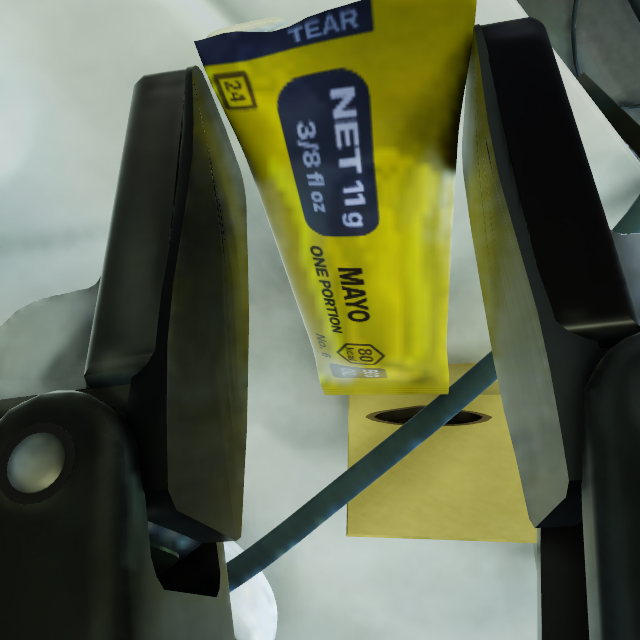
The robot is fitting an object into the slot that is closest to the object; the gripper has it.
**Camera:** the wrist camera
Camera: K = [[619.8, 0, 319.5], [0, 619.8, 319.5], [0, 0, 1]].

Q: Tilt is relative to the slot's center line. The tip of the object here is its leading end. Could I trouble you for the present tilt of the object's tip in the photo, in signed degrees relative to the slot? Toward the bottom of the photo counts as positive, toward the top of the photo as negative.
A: +11°
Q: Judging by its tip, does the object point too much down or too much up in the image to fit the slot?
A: down
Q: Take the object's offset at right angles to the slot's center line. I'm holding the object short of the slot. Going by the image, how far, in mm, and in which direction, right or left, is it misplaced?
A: 11.0 mm, left
